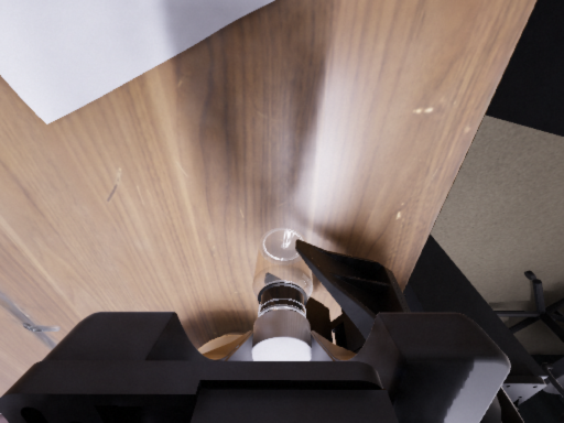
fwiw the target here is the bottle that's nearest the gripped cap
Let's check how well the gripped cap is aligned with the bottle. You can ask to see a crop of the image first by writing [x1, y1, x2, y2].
[230, 260, 350, 380]
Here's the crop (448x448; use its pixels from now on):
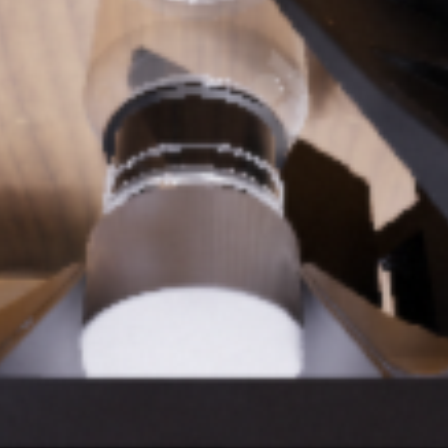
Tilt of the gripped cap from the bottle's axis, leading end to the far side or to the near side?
Far side
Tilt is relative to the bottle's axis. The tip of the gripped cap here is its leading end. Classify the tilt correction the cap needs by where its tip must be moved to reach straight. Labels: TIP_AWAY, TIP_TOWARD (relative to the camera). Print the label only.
TIP_TOWARD
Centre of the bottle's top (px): (193, 229)
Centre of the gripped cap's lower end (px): (197, 251)
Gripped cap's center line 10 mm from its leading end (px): (197, 307)
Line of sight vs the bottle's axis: 59°
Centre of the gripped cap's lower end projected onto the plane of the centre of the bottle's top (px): (197, 230)
